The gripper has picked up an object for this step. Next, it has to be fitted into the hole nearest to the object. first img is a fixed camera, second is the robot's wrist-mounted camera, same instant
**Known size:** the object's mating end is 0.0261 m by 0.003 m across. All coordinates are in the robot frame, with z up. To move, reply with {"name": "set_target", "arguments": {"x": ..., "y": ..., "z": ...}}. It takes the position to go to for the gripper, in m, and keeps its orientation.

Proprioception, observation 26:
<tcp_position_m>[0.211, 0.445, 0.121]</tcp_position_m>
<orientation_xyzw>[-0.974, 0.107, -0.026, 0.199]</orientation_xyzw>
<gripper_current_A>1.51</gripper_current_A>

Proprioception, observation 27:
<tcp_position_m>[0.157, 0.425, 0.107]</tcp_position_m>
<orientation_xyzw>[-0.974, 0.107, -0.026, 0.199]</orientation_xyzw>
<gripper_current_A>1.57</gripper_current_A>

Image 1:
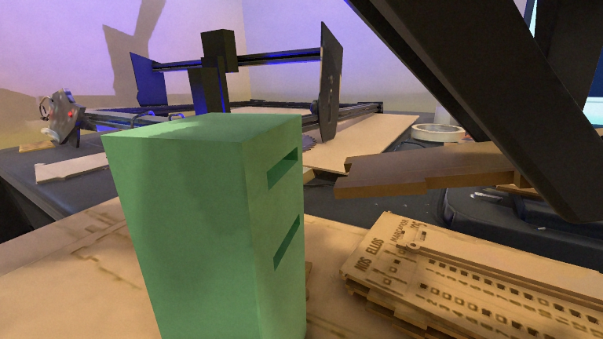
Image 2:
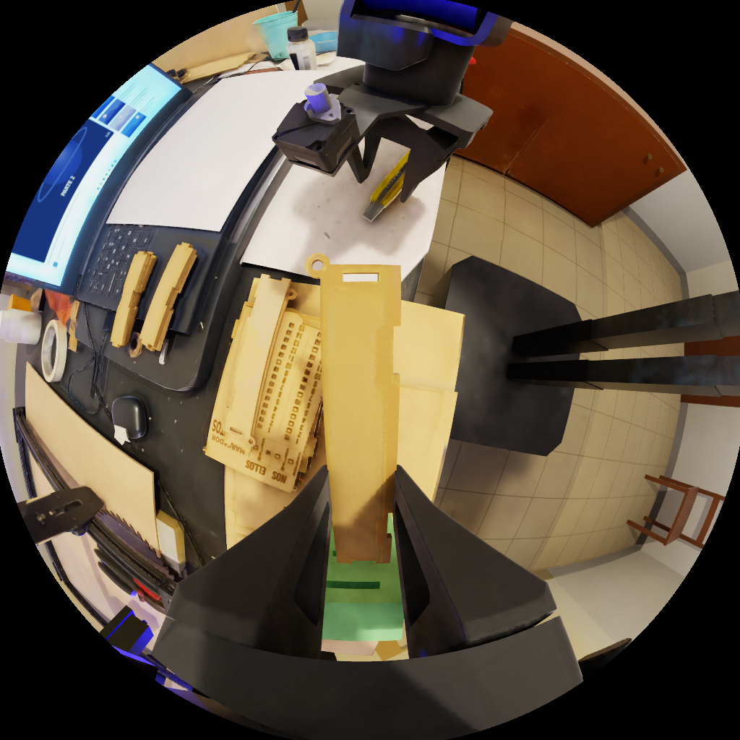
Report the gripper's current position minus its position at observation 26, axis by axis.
[-0.054, -0.020, -0.014]

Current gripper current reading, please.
1.57 A
